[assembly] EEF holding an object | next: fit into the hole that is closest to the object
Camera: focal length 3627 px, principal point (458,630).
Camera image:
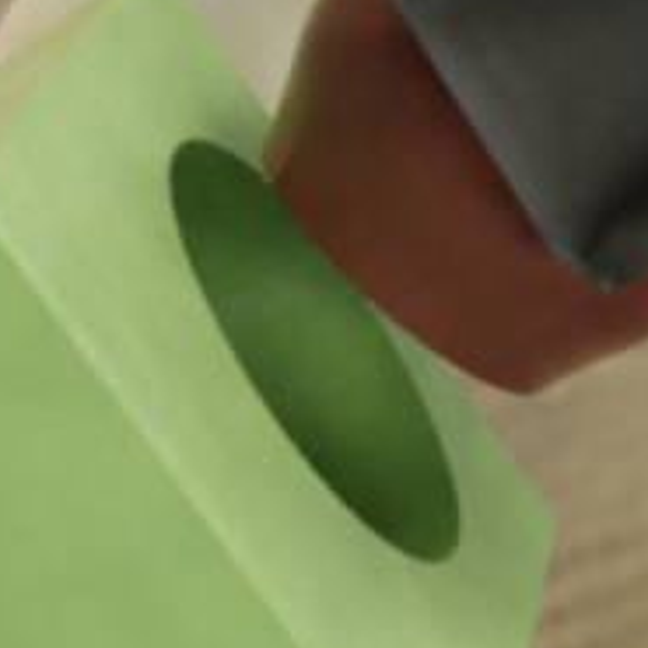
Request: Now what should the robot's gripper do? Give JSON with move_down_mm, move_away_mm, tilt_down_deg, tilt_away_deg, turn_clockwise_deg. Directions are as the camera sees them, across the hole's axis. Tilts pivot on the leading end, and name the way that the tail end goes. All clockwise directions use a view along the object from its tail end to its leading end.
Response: {"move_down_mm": 1.7, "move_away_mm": -3.6, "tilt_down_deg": 15, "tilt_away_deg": 1, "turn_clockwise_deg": 0}
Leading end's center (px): (406,264)
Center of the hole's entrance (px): (319,349)
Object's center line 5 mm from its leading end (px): (454,210)
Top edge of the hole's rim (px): (185,140)
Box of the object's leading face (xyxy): [255, 130, 552, 399]
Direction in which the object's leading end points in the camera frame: [-0.65, 0.69, 0.33]
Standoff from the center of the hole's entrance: 7.3 mm
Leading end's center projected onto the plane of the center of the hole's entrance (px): (318,320)
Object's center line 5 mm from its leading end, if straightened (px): (467,225)
